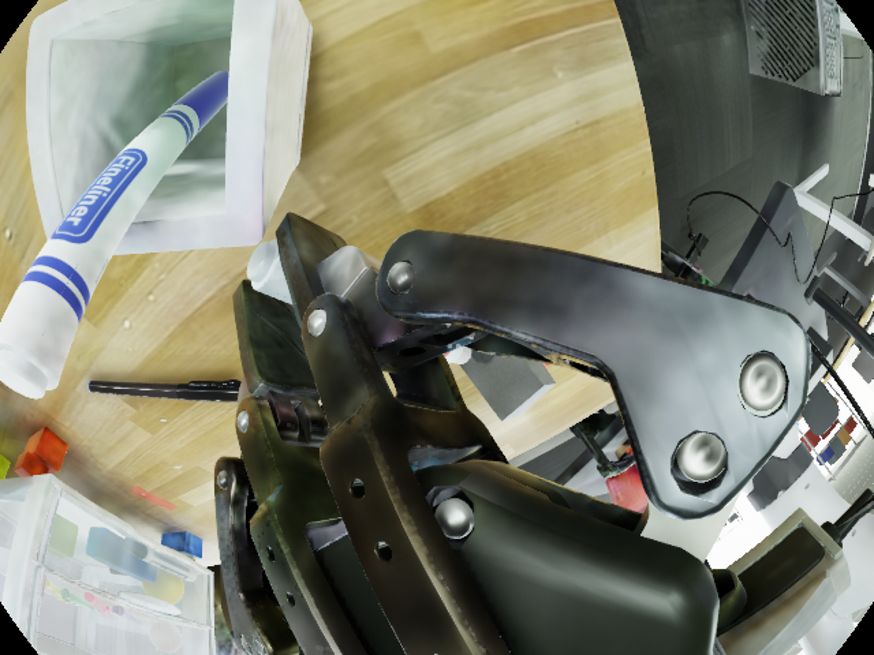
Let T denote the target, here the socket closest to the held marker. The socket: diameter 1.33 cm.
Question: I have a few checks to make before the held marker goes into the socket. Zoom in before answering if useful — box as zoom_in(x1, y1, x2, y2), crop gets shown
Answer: zoom_in(420, 300, 560, 440)
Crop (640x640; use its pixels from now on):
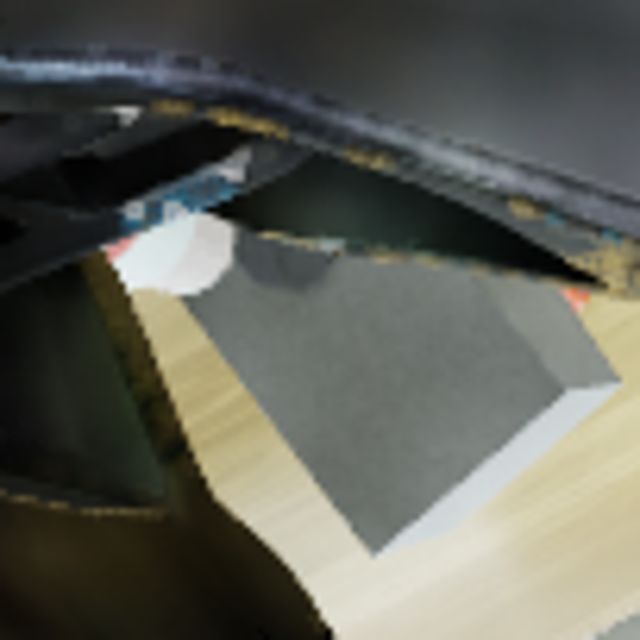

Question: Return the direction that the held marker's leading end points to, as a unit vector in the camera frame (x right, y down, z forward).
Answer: [0.57, 0.29, 0.77]

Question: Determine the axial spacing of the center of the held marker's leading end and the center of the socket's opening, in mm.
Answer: 14 mm

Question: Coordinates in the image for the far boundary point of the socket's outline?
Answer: (233, 227)

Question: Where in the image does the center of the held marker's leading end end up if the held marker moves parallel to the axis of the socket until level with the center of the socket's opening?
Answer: (280, 265)

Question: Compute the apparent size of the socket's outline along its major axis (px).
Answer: 118 px

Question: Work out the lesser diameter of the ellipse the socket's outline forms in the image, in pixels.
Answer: 107 px

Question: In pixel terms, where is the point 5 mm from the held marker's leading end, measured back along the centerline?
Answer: (201, 248)

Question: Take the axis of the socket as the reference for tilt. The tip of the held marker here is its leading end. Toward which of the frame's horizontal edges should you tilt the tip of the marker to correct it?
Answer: Toward the top edge

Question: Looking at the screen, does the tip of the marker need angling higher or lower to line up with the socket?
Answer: Higher

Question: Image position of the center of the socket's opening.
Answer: (287, 233)

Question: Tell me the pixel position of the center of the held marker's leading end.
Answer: (225, 259)

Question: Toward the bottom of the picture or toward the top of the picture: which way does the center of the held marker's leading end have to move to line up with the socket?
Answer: Up

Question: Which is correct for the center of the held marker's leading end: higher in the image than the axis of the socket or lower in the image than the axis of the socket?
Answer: Lower
